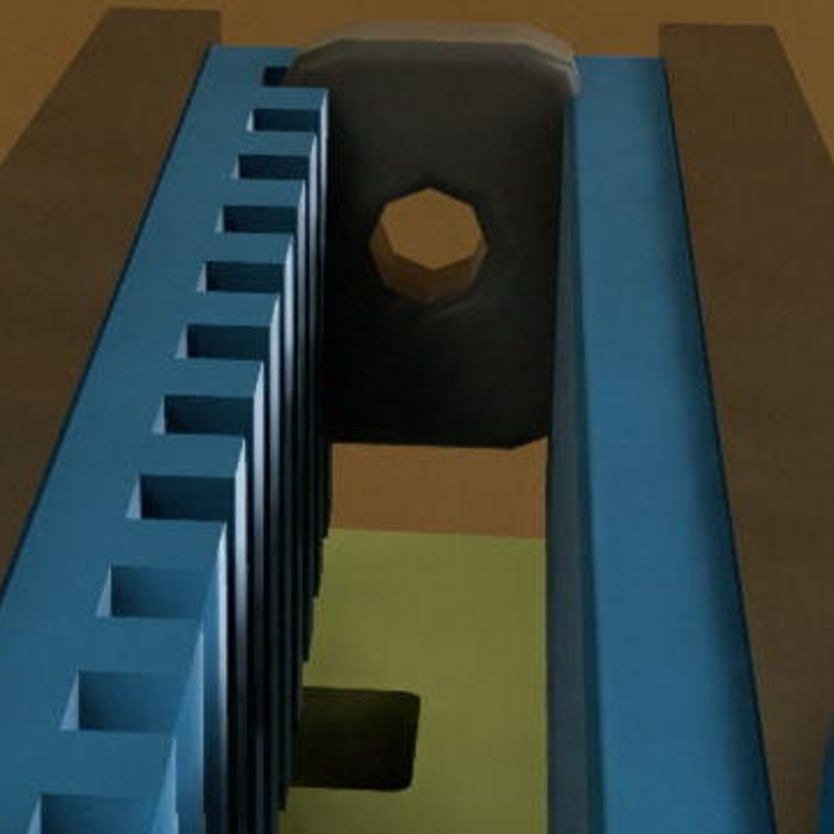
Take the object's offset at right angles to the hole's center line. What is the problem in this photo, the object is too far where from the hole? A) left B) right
B

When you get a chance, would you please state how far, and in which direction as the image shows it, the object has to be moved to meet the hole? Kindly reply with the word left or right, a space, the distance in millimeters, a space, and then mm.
left 5 mm

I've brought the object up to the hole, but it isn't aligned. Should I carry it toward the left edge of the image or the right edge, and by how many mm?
The left edge, 5 mm

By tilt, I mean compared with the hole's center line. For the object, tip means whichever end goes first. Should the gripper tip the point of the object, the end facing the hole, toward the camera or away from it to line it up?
Away from it

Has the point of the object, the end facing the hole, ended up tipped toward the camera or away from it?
Toward the camera
